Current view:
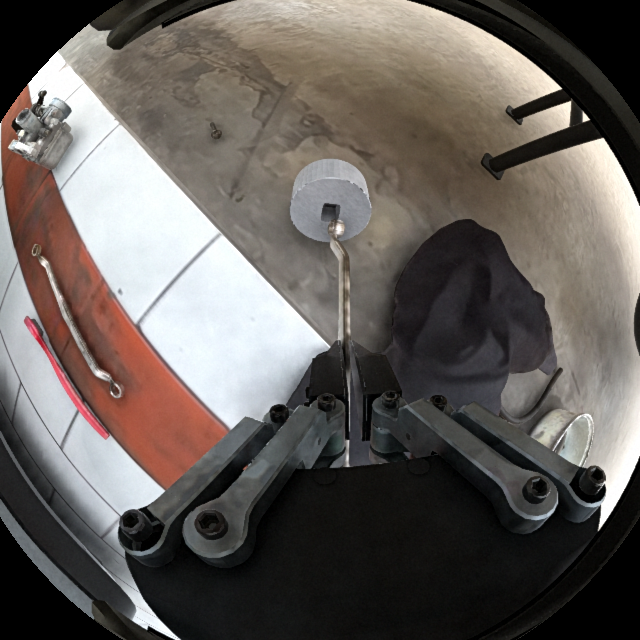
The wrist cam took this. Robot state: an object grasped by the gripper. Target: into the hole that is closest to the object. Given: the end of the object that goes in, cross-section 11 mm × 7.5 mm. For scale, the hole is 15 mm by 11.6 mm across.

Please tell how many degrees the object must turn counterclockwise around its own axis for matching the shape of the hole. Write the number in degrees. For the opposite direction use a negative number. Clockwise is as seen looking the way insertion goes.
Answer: +16

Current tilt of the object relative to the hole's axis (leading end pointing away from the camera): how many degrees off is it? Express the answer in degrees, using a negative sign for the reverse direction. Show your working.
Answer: If it were straight, the object would be seen about 38° from end-on
It's seen about 54° from end-on
Its back end leans 54 - 38 = 16° farther from the camera, so its leading end points closer to the camera
Answer: -16

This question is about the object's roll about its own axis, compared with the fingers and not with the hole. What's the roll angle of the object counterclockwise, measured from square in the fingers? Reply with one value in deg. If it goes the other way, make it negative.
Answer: -26

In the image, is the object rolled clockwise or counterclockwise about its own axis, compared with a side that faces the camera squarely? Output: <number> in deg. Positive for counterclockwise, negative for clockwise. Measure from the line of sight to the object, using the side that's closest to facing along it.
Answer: -27
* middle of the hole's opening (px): [330, 213]
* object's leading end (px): [335, 220]
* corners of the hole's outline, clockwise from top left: [323, 202], [341, 205], [337, 223], [320, 221]
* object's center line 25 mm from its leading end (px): [336, 255]
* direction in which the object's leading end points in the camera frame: [0.01, -0.97, 0.25]
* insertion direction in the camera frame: [0.02, -0.86, 0.50]
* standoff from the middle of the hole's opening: 8.7 mm
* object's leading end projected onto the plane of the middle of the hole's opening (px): [335, 212]
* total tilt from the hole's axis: 16 degrees
